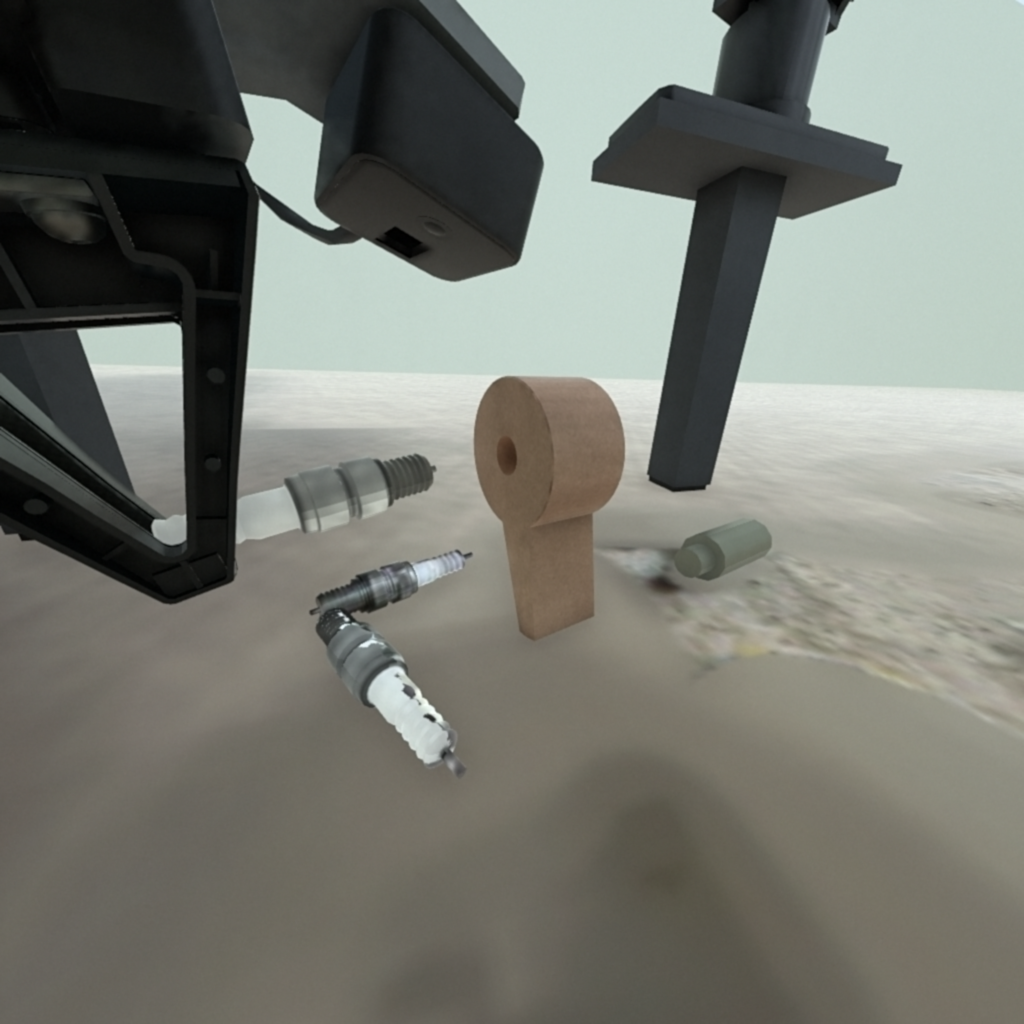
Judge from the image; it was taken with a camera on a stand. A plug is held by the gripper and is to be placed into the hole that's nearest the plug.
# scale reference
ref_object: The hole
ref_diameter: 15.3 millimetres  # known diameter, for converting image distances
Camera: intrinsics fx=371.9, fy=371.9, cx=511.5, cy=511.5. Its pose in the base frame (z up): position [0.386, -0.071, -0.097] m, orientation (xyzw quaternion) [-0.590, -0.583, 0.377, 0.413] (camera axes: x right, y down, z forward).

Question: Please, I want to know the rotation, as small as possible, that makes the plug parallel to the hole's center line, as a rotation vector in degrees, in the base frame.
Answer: [-5, -3, -8]
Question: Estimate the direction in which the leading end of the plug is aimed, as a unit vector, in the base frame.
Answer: [-0.61, 0.79, 0.10]
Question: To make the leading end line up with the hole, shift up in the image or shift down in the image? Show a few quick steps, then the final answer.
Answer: Leading end at [436, 468], hole at [506, 455]
Gap along the axis ≈ 29.1 mm
Pushed straight in, it lands at [507, 460]
Its miss has a component of 4.2 px down in the image
Scale that way ≈ 2.6 px/mm
Offset = 4.2 / 2.6 = 1.6 mm
So: up
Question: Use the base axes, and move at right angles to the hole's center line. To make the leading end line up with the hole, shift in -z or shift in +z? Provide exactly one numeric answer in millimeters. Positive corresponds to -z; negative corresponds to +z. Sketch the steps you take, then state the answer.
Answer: Move down in the image ≈ -1.6 mm, along [0.24, 0.14, -0.96]
Move away from the camera ≈ 0.3 mm, along [-0.84, -0.48, -0.28]
z: -1.6 × -0.96 + 0.3 × -0.28 = 1.5 mm
So: -1.5
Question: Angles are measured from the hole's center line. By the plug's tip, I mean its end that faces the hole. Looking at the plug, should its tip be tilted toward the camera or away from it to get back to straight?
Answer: toward
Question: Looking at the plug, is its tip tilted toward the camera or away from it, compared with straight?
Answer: away
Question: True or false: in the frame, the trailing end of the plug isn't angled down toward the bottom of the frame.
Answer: False
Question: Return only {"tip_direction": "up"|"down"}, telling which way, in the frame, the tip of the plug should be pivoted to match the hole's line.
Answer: {"tip_direction": "down"}
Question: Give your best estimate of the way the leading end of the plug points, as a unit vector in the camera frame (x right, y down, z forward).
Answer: [0.77, -0.31, 0.57]
